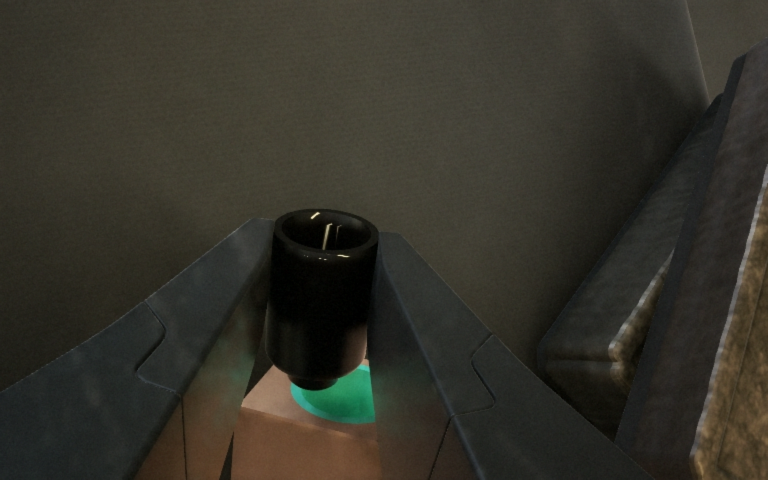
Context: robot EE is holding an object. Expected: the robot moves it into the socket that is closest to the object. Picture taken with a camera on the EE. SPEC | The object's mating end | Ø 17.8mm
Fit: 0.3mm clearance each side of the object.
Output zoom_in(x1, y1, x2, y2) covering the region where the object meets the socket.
zoom_in(90, 140, 430, 480)
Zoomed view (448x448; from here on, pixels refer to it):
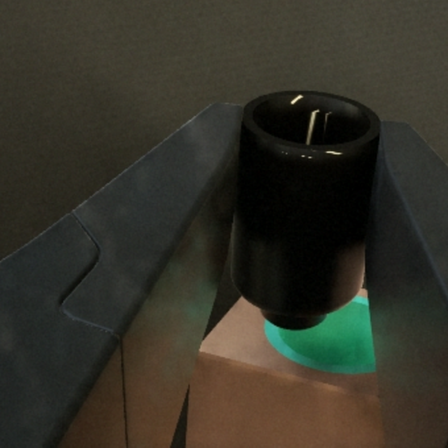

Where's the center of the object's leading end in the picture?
(294, 311)

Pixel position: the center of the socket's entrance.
(340, 330)

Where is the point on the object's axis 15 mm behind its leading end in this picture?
(302, 217)

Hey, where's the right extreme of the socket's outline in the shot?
(402, 336)

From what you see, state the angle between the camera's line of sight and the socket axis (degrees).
59

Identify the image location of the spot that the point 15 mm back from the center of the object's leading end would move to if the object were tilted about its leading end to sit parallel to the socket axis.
(304, 212)

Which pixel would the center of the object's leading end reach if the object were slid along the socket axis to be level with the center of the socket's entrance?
(289, 353)

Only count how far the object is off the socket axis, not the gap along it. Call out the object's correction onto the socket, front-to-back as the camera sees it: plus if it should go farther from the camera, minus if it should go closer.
+7 mm

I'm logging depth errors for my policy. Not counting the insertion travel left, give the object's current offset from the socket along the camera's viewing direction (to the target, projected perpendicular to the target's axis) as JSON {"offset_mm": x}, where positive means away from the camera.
{"offset_mm": -7}

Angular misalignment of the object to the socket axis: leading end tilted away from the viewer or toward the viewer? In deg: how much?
6° away

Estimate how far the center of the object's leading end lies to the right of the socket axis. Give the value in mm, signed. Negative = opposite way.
-7

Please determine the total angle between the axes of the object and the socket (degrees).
6
